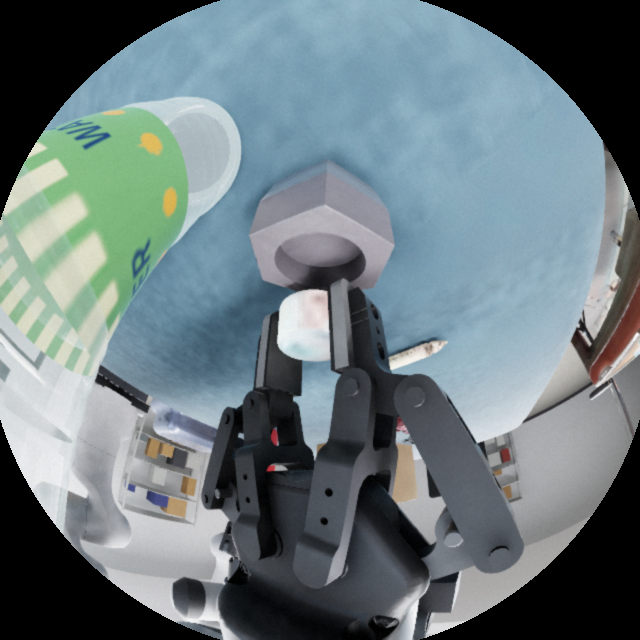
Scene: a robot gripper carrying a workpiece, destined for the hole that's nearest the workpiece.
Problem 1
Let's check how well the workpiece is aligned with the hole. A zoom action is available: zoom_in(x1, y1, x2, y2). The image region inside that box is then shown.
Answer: zoom_in(230, 200, 400, 370)
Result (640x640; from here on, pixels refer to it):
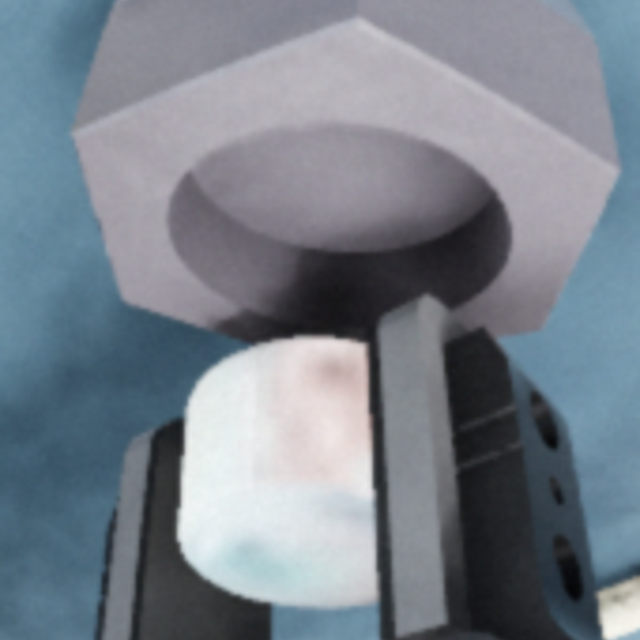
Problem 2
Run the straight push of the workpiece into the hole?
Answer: Not yet. Swing the workpiece's tail end 10° to the far side, pivoting on its leading end. Move the workpiece 23.9 mm to the near side. Then guide it straight in.
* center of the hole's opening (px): (339, 241)
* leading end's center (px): (318, 414)
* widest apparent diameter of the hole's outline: 345 px
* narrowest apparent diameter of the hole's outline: 206 px
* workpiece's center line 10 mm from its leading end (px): (316, 485)
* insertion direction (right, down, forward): [0.05, -0.92, 0.38]
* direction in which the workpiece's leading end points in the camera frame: [0.01, -0.84, 0.54]
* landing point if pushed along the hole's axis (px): (322, 351)
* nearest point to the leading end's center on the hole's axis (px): (334, 314)
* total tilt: 10°
